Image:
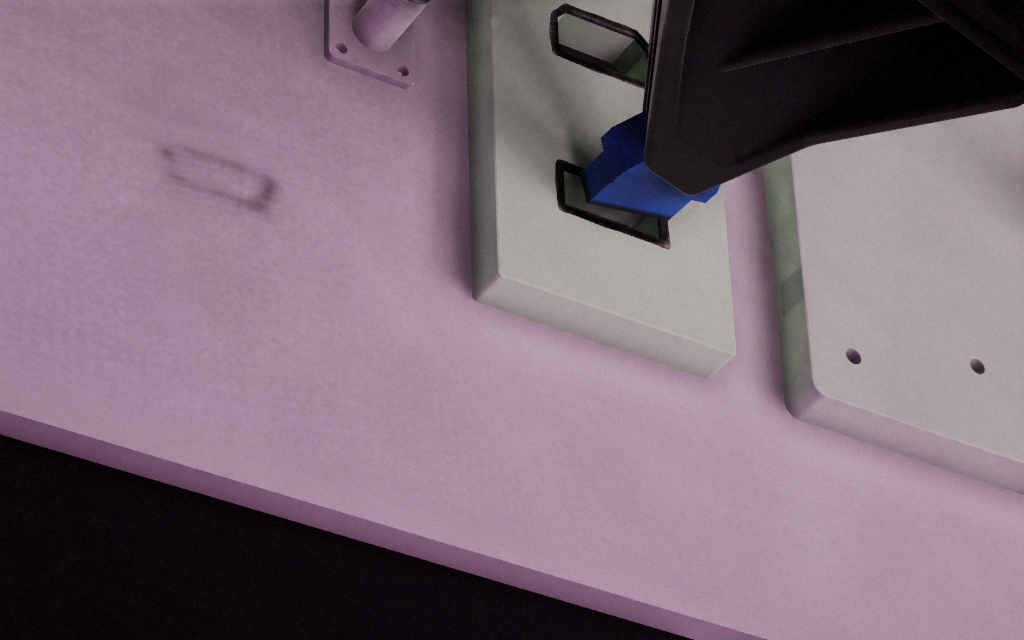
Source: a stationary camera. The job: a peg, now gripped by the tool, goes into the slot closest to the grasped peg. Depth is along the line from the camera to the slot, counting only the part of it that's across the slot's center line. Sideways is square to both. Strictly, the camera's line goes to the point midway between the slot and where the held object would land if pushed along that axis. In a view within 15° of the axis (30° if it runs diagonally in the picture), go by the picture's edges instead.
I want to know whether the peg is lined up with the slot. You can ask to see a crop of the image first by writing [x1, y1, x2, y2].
[520, 70, 730, 280]
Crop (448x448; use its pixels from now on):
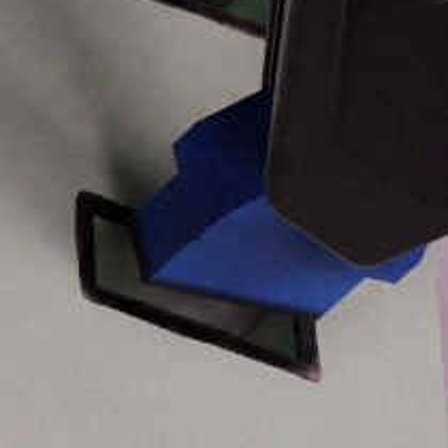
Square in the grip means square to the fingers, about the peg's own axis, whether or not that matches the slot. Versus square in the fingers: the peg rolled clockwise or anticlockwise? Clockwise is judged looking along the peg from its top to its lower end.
Anticlockwise
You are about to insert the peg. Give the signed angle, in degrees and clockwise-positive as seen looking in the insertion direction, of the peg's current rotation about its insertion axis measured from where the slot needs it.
-11°
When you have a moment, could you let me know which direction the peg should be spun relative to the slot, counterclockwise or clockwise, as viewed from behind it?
Clockwise
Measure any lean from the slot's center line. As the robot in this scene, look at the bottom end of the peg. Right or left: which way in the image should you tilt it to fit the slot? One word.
right
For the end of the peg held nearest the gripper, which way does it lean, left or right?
right
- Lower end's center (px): (222, 270)
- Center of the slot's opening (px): (197, 284)
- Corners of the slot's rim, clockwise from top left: (91, 207), (296, 280), (302, 362), (95, 288)
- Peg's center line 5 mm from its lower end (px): (258, 238)
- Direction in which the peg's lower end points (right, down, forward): [-0.56, 0.50, 0.66]
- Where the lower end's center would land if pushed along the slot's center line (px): (203, 290)
